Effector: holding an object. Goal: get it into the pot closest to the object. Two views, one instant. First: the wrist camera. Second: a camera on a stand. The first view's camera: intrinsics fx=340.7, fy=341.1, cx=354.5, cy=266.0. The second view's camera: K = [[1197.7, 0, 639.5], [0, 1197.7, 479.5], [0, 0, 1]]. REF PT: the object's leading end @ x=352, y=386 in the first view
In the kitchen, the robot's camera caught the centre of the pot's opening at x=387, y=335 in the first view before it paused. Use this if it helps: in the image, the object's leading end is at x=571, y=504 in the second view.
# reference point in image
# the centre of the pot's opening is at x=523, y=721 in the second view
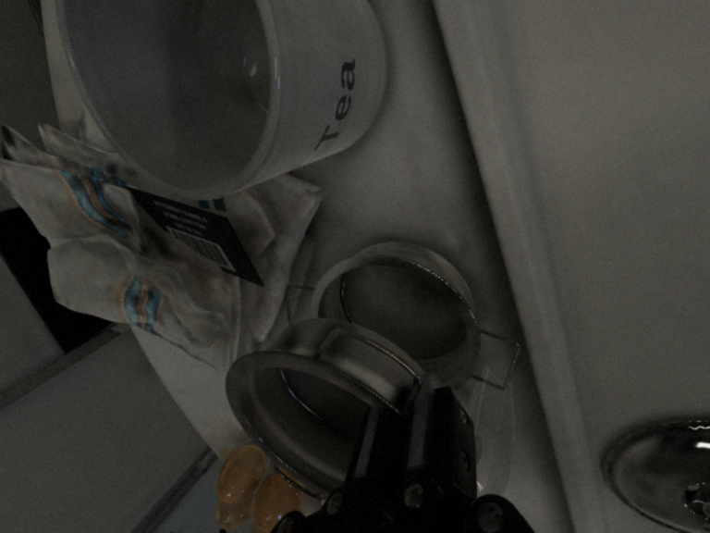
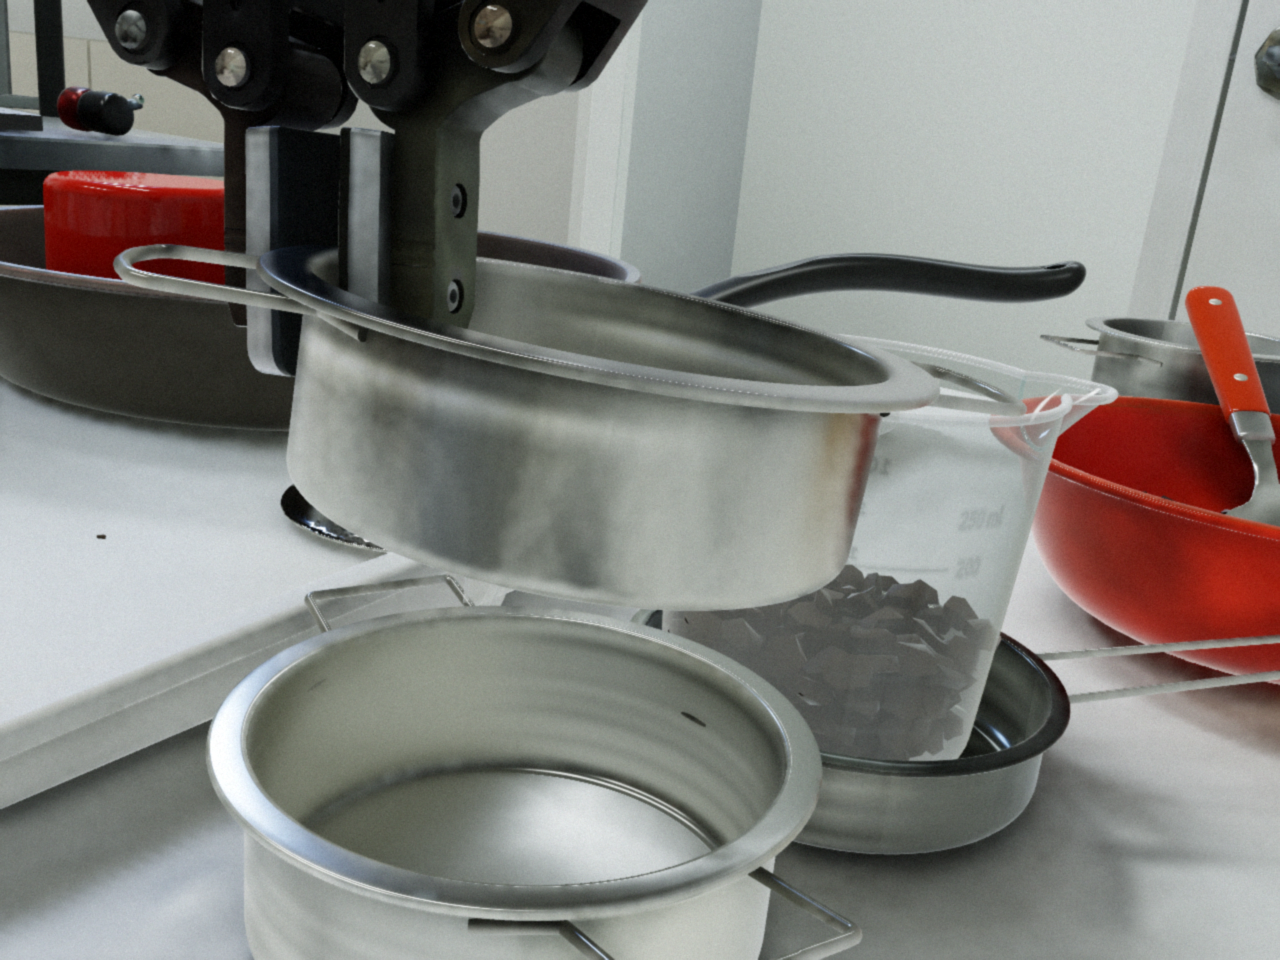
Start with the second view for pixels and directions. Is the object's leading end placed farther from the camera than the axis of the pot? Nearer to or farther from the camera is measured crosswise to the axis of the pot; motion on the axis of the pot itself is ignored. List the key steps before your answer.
The second view: leading end at x=571, y=504, pot at x=523, y=721
The first view: leading end at x=352, y=386, pot at x=387, y=335
Let g be the gap along the axis, d the offset away from the second view's camera, and s the offset to the right in the second view
s ≈ 4.8 mm
In the second view it looks 32.9 mm out along the axis: 0.88 g + 0.47 d - 0.01 s = 32.9
In the first view it looks -4.0 mm across the axis (right is positive): 0.97 d - 0.25 s = -4.0
Solving: g = 39.0 mm, d = -2.9 mm
Answer: No

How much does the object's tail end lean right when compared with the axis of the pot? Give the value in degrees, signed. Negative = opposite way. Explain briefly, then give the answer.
Leading end at x=571, y=504
30 mm back along its center line: x=606, y=312
If it were straight, that would be at x=587, y=310
The difference has a component of 19.2 px right
At about 6.83 px/mm, that's 19.2 / 6.83 = 2.8 mm
Its tail end leans asin(2.8 / 30) = 5° that way, so its leading end points left
Answer: 5

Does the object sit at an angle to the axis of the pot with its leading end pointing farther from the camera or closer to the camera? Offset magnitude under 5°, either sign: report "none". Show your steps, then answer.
If it were straight, the object would be seen about 72° from end-on
It's seen about 73° from end-on
Its tail end leans 73 - 72 = 1° farther from the camera, so its leading end points closer to the camera
Answer: none
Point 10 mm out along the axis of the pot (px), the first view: x=381, y=346
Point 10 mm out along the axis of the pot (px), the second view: x=527, y=665
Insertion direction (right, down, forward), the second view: [-0.09, 0.95, 0.28]
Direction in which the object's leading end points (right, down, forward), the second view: [-0.19, 0.95, 0.26]
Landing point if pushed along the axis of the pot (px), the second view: x=552, y=731
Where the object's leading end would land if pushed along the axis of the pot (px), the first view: x=378, y=336
